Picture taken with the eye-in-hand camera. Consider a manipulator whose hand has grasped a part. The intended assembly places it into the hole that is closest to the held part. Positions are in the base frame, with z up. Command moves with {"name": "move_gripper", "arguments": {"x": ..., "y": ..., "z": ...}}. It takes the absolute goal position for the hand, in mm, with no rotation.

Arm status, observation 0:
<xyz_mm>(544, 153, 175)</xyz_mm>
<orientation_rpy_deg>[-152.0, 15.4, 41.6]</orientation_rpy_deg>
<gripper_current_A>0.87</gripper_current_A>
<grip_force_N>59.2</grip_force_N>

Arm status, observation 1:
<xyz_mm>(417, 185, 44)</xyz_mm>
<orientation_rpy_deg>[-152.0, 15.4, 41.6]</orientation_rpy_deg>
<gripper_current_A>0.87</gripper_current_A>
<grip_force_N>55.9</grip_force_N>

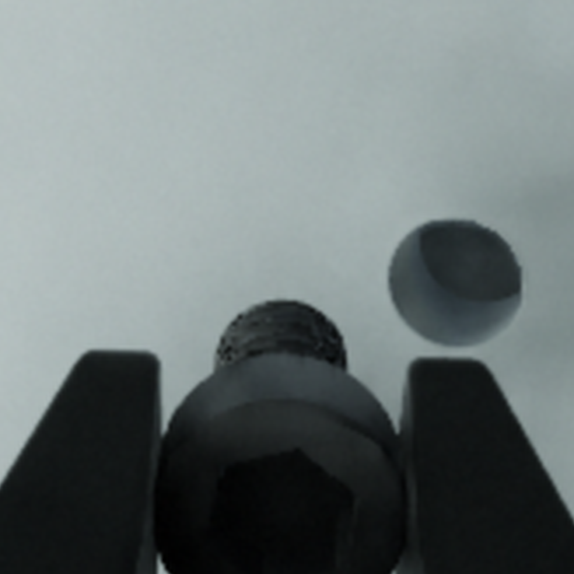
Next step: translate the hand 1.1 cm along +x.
{"name": "move_gripper", "arguments": {"x": 428, "y": 185, "z": 44}}
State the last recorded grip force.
55.9 N
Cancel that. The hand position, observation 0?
(544, 153, 175)
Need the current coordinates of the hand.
(417, 185, 44)
